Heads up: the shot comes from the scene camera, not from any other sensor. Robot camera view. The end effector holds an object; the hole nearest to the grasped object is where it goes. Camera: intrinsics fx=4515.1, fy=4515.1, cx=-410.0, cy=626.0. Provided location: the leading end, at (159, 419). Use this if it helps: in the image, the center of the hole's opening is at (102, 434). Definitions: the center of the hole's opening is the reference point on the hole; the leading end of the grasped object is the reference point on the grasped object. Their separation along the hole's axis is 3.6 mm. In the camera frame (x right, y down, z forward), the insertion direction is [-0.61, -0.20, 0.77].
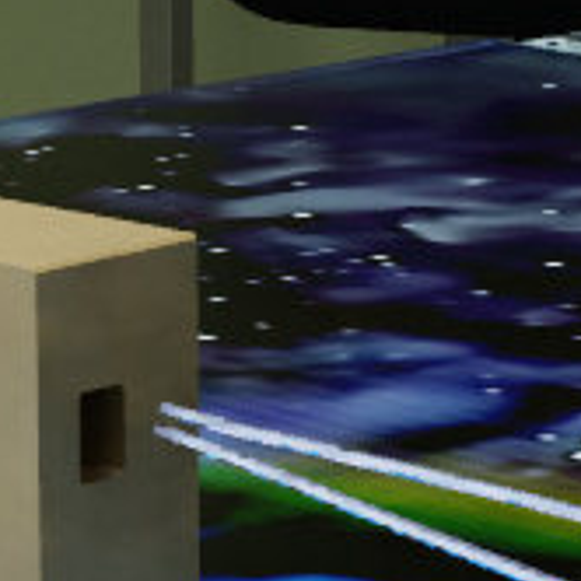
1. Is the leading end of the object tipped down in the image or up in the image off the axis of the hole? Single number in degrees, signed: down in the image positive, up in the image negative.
-4
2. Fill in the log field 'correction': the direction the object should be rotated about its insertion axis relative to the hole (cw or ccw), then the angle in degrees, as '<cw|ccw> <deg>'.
ccw 21
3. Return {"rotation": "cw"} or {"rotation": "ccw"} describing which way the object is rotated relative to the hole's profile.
{"rotation": "cw"}
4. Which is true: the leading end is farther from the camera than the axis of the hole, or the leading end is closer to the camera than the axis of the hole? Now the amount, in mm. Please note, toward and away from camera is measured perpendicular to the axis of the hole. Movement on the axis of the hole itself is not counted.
1.3 mm farther
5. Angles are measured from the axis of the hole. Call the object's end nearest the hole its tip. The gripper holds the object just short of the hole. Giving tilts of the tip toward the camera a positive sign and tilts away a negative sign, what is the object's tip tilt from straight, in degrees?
+7°
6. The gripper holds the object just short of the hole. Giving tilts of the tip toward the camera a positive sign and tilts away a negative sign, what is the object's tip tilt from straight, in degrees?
+7°
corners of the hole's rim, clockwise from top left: (78, 393), (124, 382), (125, 474), (80, 486)
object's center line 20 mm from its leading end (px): (401, 496)
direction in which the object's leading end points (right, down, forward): [-0.69, -0.28, 0.67]
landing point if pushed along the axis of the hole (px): (121, 410)
